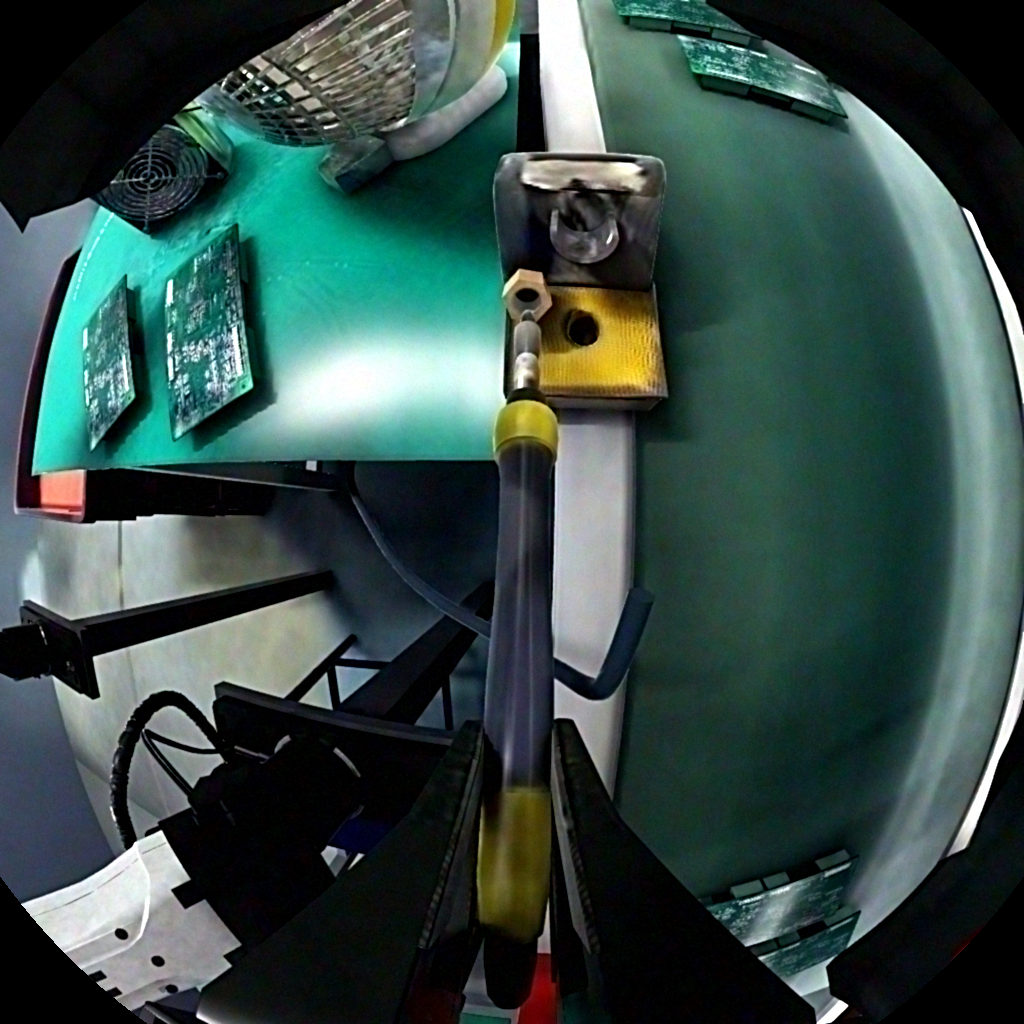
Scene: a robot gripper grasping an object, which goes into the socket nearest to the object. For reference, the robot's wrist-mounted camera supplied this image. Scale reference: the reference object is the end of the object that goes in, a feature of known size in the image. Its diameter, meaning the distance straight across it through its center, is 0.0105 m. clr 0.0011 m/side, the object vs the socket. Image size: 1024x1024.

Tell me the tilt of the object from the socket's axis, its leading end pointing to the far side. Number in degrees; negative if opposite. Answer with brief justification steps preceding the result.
If it were straight, the object would be seen about 17° from end-on
It's seen about 31° from end-on
Its rear end leans 31 - 17 = 14° to the far side, so its leading end points to the near side
Answer: -14
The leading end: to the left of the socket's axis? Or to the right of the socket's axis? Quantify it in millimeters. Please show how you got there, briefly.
Leading end at [527, 311], socket at [527, 301]
Gap along the axis ≈ 7.6 mm
Pushed straight in, it lands at [528, 306]
Its miss has a component of 0.9 px right
Scale that way ≈ 2.24 px/mm
Offset = 0.9 / 2.24 = 0.4 mm
Answer: right, 0.4 mm
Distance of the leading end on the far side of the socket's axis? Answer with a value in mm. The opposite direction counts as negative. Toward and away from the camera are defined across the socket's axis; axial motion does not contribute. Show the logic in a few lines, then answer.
Leading end at [527, 311], socket at [527, 301]
Gap along the axis ≈ 7.6 mm
Pushed straight in, it lands at [528, 306]
Its miss has a component of 5.4 px to the far side
Scale that way ≈ 2.08 px/mm
Offset = 5.4 / 2.08 = 2.6 mm
Answer: 2.6
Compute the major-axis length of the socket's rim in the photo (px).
29 px
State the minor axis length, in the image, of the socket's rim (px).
26 px
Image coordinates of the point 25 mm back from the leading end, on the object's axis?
[527, 343]
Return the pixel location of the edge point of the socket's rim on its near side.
[527, 287]
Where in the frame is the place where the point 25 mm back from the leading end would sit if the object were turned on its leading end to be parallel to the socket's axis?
[527, 329]
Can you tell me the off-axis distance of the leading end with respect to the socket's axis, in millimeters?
2.6 mm
